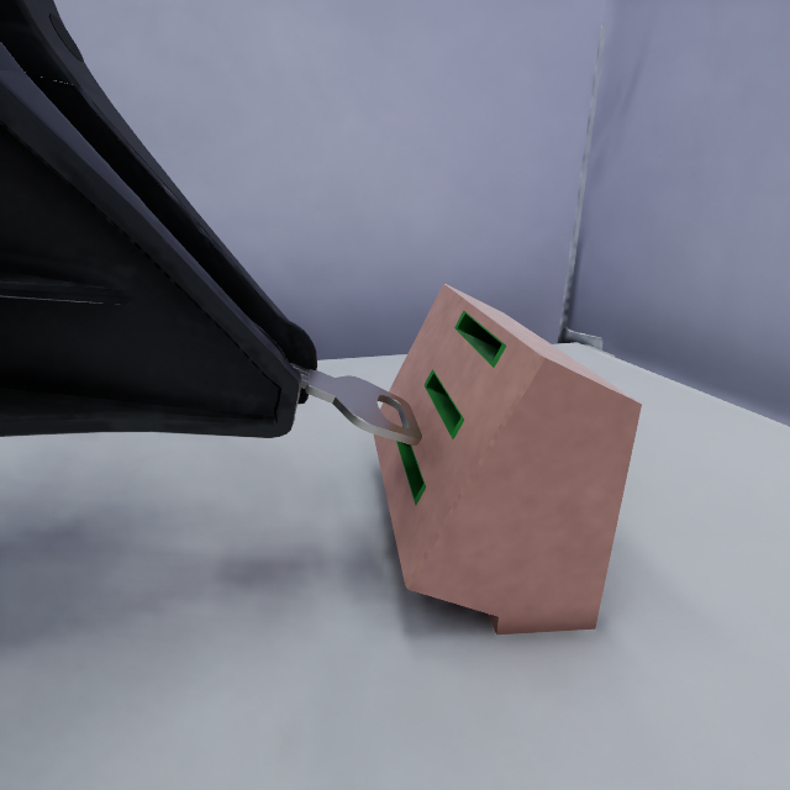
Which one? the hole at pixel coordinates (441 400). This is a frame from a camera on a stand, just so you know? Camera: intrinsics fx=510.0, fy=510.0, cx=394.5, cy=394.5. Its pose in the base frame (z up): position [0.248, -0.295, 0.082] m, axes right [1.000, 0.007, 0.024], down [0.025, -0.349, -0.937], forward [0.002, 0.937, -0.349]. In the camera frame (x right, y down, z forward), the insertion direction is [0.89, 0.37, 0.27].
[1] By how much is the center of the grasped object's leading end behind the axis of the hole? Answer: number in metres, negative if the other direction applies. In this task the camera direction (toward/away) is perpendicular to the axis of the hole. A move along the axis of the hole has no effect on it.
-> -0.0031
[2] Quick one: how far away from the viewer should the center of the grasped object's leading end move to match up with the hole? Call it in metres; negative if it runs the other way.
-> 0.0031
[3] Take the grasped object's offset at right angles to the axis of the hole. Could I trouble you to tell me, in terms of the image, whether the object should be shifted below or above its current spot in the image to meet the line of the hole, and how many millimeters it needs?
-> Above, 7.1 mm
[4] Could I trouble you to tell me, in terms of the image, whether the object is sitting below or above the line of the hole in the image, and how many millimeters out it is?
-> Below, 7.1 mm
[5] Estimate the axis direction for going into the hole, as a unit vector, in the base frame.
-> [0.90, 0.13, -0.42]
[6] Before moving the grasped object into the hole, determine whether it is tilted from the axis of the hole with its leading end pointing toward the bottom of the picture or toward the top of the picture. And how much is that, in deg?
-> 0.2° down
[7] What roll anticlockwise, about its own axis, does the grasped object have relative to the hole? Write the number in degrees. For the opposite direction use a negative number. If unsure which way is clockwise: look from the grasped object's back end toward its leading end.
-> -0.5
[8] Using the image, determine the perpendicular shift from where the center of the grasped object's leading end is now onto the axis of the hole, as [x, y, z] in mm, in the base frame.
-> [1.8, 5.2, 5.4]
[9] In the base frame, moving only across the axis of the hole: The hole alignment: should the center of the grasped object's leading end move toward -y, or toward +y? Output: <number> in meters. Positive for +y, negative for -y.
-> 0.0052
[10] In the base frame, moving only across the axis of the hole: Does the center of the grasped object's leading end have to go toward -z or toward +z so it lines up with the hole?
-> +z
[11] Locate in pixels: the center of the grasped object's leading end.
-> (414, 423)
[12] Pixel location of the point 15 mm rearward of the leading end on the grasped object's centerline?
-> (353, 398)
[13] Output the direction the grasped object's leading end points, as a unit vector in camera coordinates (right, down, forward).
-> [0.89, 0.37, 0.28]
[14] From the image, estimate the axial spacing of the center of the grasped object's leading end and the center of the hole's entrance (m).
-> 0.0050
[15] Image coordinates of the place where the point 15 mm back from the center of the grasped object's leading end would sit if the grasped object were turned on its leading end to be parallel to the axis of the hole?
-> (352, 398)
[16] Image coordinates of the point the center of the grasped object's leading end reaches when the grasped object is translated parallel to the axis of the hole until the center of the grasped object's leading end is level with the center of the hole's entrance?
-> (434, 431)
